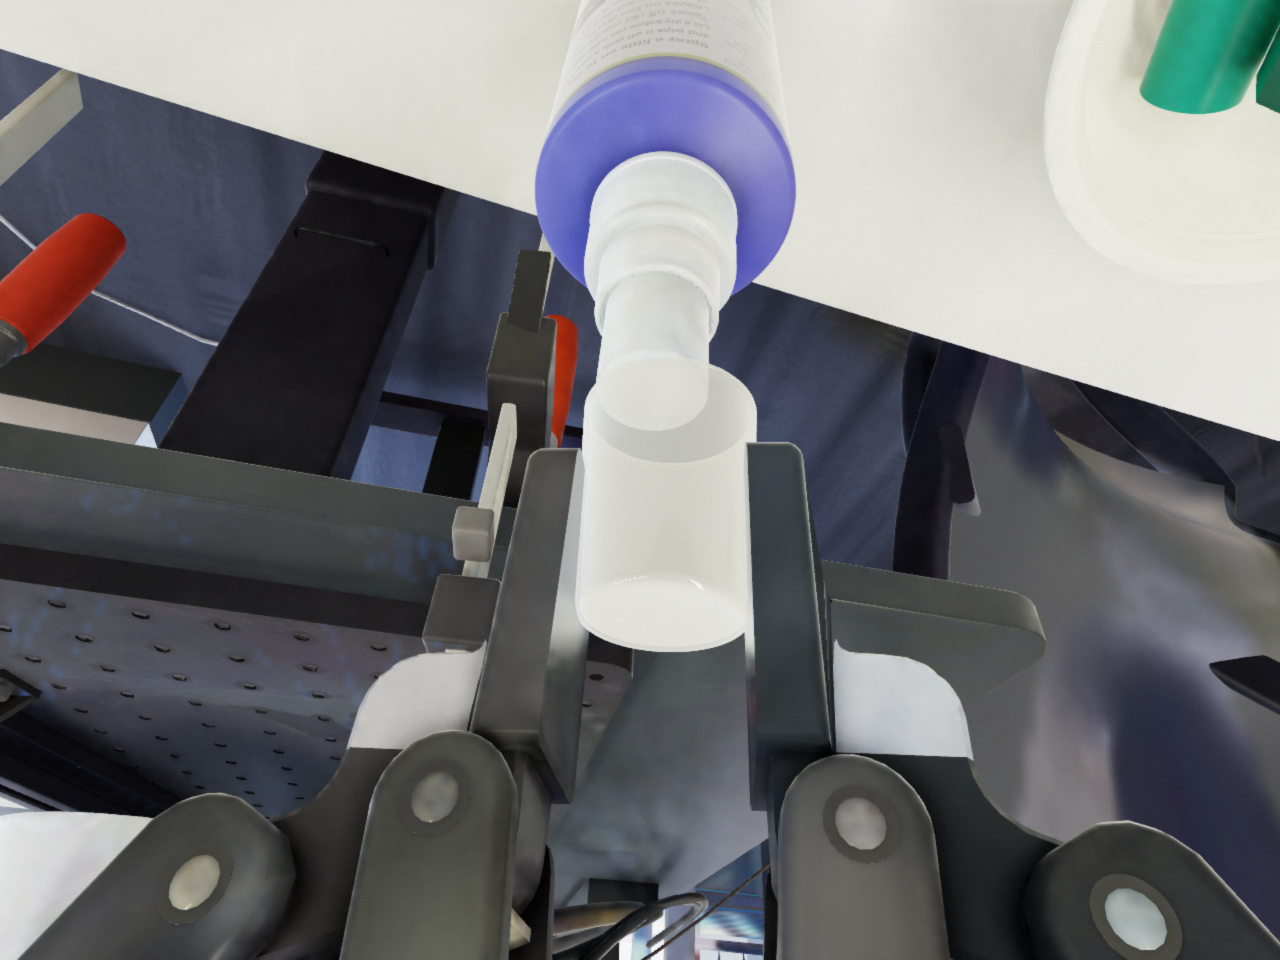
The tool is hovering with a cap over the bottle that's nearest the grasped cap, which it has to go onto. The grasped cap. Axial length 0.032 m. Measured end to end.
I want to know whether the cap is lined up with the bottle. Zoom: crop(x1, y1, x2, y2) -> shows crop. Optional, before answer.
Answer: crop(440, 260, 900, 720)
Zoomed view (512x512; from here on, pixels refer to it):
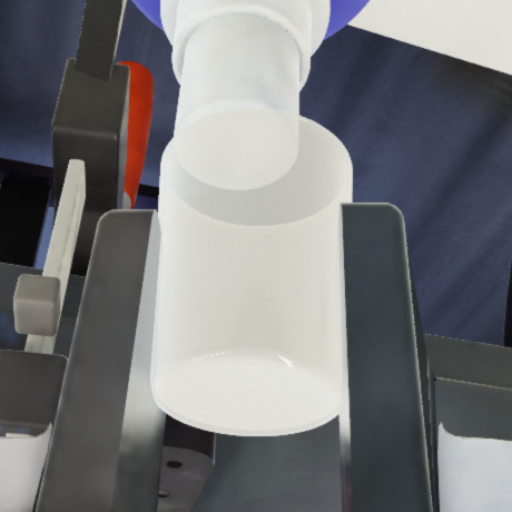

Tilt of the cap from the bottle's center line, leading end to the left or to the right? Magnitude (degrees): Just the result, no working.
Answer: 0.0°

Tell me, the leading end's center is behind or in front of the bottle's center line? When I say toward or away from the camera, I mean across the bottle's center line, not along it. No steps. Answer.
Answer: In front

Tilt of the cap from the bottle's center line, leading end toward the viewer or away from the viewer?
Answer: Toward

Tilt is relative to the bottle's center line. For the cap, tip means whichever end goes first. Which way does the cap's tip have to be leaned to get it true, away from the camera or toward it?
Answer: Away
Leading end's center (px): [256, 173]
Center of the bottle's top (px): [235, 150]
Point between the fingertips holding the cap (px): [252, 266]
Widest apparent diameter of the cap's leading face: 191 px
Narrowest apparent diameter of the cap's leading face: 121 px
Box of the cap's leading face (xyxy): [160, 107, 351, 228]
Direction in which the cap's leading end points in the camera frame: [0.05, -0.83, 0.56]
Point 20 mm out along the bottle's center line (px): [228, 265]
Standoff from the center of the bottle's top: 7.1 mm
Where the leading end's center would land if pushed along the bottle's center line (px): [257, 135]
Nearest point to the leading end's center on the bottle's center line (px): [233, 188]
